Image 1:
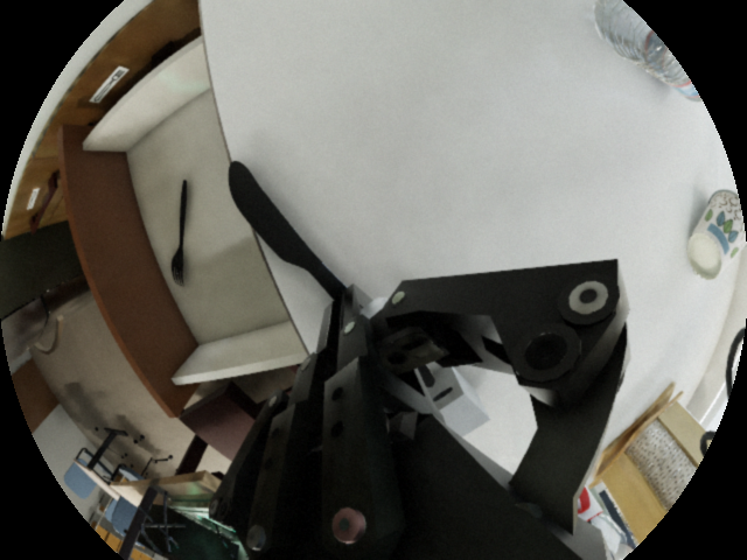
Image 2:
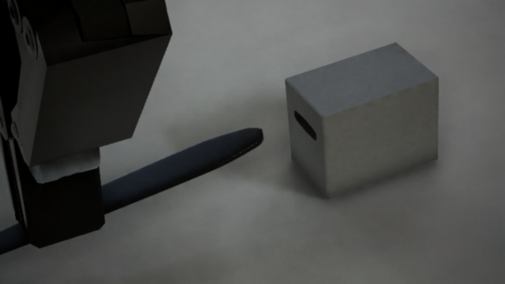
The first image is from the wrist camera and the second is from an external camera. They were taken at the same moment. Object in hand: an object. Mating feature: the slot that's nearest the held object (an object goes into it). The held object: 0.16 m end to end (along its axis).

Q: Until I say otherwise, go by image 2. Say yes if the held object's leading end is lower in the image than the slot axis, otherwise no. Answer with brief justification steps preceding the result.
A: Leading end at (262, 132), slot at (305, 125)
Gap along the axis ≈ 13.6 mm
Pushed straight in, it lands at (303, 118)
Its miss has a component of 7.0 px up in the image
Scale that way ≈ 3.36 px/mm
Offset = 7.0 / 3.36 = 2.1 mm
So: No
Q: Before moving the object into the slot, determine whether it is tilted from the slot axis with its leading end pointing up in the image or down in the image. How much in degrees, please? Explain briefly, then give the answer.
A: Leading end at (262, 132)
50 mm back along its center line: (105, 199)
If it were straight, that would be at (102, 187)
The difference has a component of 12.6 px down in the image
At about 3.55 px/mm, that's 12.6 / 3.55 = 3.5 mm
Its rear end leans asin(3.5 / 50) = 4° that way, so its leading end points up in the image
So: 4° up
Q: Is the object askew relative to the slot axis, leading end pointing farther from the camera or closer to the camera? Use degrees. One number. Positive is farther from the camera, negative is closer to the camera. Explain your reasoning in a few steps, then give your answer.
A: If it were straight, the object would be seen about 72° from end-on
It's seen about 74° from end-on
Its rear end leans 74 - 72 = 2° farther from the camera, so its leading end points closer to the camera
So: -2
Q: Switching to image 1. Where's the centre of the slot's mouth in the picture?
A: (442, 394)
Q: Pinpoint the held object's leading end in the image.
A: (432, 385)
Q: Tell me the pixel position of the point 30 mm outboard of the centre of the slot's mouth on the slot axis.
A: (414, 368)
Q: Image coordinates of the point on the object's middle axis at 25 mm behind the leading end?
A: (405, 359)
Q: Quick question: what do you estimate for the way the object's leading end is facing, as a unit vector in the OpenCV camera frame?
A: [0.67, 0.72, 0.19]
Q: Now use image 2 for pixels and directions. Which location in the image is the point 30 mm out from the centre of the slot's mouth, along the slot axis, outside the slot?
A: (213, 157)
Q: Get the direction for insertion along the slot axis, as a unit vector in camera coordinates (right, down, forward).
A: [0.90, -0.31, 0.30]
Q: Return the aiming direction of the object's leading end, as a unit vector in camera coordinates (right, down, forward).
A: [0.89, -0.38, 0.26]
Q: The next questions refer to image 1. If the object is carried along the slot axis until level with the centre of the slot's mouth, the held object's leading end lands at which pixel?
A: (444, 396)
